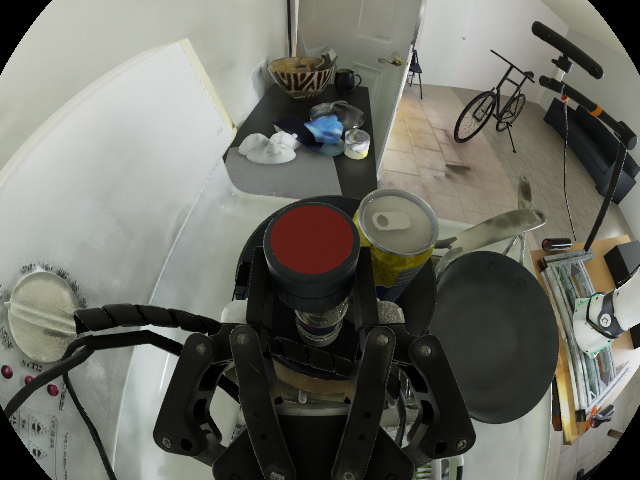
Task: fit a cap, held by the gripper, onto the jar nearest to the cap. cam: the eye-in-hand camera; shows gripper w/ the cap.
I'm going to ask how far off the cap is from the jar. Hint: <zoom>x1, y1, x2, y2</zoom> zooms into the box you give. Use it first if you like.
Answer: <zoom>250, 190, 400, 340</zoom>
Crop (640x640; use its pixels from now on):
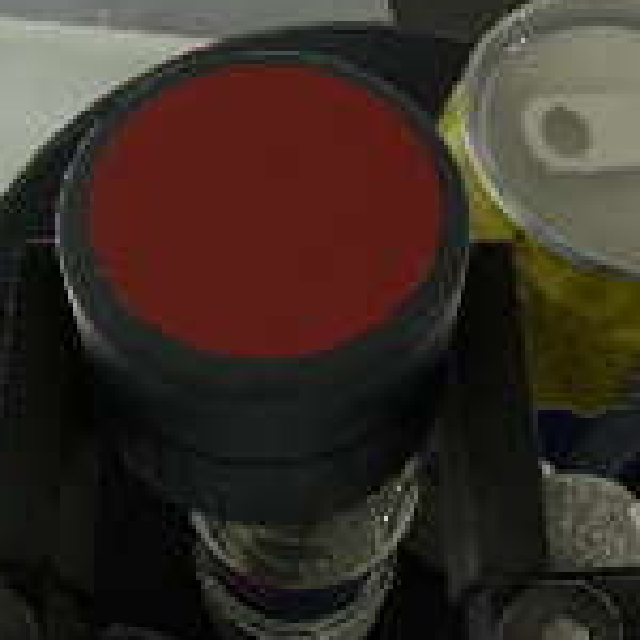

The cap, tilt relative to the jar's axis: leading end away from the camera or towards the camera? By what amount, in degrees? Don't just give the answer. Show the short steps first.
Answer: Leading end at [267, 356]
30 mm back along its center line: [264, 220]
If it were straight, that would be at [265, 222]
The difference has a component of 2.0 px away from the camera
At about 8.49 px/mm, that's 2.0 / 8.49 = 0.2 mm
Its tail end leans asin(0.2 / 30) = 0° that way
Answer: 0°

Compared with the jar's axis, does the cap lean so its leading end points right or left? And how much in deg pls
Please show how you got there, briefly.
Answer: Leading end at [267, 356]
30 mm back along its center line: [264, 220]
If it were straight, that would be at [265, 222]
The difference has a component of 1.6 px left
At about 10.14 px/mm, that's 1.6 / 10.14 = 0.2 mm
Its tail end leans asin(0.2 / 30) = 0° that way
Answer: 0°

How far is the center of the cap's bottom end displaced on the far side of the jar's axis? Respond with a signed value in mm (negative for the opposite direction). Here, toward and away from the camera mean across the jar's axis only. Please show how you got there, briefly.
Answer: Leading end at [267, 356], jar at [303, 443]
Gap along the axis ≈ 42.0 mm
Pushed straight on, it lands at [269, 471]
Its miss has a component of 28.5 px towards the camera
Scale that way ≈ 5.83 px/mm
Offset = 28.5 / 5.83 = 4.9 mm
Answer: -4.9
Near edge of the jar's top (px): [301, 543]
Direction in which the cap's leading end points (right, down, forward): [-0.01, 0.56, 0.83]
